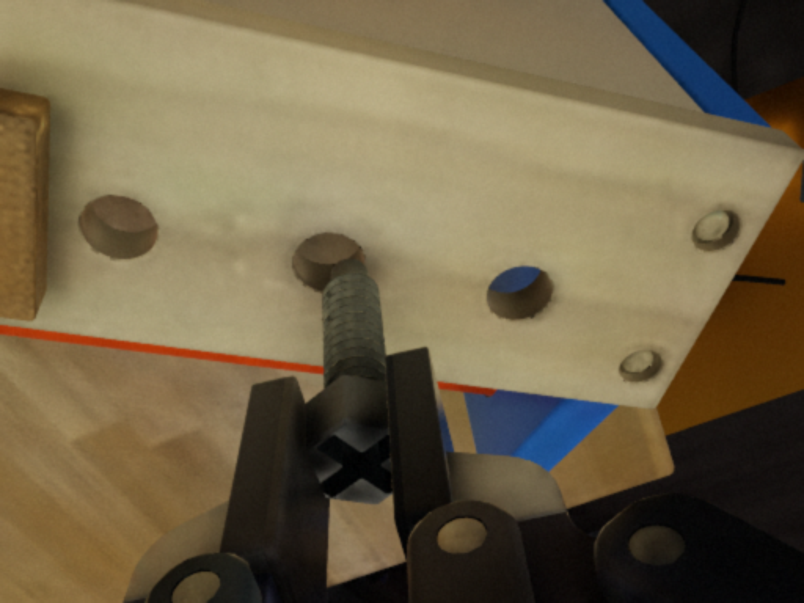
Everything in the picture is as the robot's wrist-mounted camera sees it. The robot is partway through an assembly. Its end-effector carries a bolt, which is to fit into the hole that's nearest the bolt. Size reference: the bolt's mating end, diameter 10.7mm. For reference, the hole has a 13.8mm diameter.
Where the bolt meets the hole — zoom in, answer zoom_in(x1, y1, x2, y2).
zoom_in(220, 170, 470, 420)
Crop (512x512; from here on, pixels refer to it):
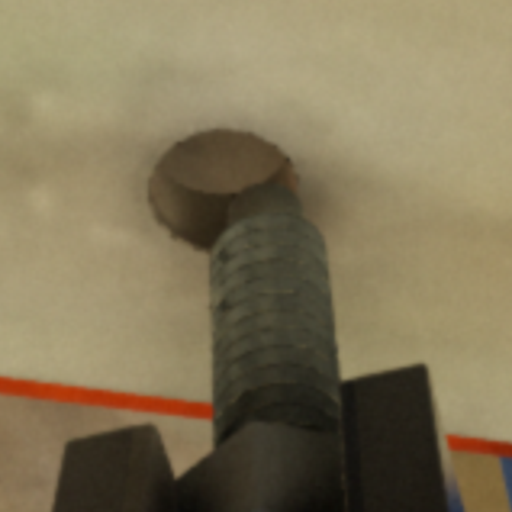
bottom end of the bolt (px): [265, 211]
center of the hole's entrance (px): [224, 193]
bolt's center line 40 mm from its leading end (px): [284, 499]
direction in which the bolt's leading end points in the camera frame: [-0.09, -0.59, 0.80]
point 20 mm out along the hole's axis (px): [230, 323]
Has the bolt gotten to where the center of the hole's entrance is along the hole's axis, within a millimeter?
yes
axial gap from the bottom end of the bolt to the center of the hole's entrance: 0.0004 m
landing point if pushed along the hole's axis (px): [265, 208]
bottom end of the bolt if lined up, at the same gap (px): [224, 195]
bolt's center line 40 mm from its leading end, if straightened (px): [289, 502]
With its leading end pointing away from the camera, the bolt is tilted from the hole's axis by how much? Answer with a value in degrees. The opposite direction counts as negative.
1
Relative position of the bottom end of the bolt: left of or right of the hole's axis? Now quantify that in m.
right, 0.0039 m
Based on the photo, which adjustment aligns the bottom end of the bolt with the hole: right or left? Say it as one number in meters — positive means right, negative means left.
-0.0039
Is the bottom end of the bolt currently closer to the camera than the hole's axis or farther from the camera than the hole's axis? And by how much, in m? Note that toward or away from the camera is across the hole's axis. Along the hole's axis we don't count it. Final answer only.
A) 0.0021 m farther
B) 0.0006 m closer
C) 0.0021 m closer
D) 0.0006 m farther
A
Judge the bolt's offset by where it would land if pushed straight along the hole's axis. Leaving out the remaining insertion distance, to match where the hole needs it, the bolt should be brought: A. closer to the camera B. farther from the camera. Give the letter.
A
